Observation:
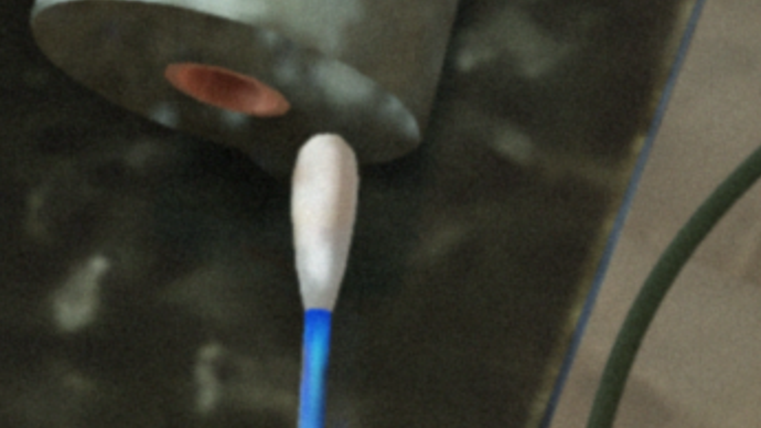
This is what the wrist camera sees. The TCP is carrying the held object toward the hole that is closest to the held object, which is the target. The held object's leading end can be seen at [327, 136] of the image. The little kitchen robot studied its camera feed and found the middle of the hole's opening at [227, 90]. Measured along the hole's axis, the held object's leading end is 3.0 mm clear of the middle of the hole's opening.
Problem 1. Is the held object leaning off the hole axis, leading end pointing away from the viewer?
Yes
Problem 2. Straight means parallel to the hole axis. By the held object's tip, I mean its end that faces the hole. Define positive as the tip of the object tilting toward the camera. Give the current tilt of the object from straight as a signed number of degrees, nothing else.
-7
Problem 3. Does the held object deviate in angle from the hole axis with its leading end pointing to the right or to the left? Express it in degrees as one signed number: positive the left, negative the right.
11
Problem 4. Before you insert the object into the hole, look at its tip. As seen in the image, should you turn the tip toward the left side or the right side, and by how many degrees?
The right side, 11 degrees
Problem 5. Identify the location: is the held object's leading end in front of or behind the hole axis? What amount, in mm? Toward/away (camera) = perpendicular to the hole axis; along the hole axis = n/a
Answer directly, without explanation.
In front, 4.8 mm
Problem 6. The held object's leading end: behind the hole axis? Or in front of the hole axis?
In front
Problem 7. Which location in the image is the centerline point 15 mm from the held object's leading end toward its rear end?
[319, 294]
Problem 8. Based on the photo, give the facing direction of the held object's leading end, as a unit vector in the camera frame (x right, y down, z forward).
[0.02, -0.92, 0.40]
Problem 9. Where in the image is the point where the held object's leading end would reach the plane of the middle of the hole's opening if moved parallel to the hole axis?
[336, 106]
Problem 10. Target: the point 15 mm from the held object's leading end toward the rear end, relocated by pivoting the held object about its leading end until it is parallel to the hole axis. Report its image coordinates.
[283, 293]
